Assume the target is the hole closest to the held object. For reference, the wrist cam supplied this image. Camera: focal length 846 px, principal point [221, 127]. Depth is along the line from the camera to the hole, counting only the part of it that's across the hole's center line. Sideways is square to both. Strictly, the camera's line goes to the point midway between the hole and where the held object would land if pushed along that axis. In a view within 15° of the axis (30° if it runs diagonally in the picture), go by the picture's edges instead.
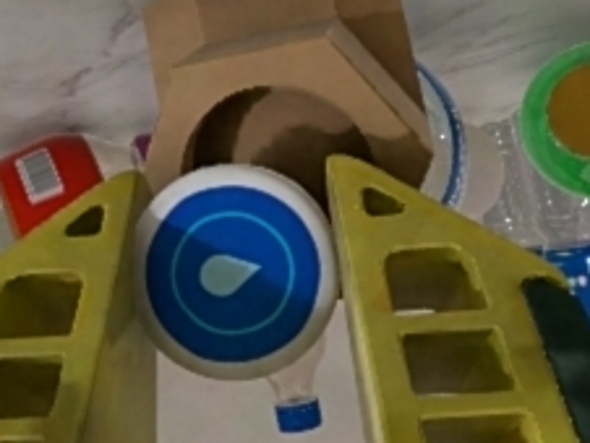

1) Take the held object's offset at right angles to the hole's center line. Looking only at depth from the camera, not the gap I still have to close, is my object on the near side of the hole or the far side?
It's on the far side.
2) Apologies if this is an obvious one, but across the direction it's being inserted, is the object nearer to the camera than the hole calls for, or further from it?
further
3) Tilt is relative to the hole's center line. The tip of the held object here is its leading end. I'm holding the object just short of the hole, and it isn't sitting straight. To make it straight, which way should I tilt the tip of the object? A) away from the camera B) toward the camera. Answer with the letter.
B
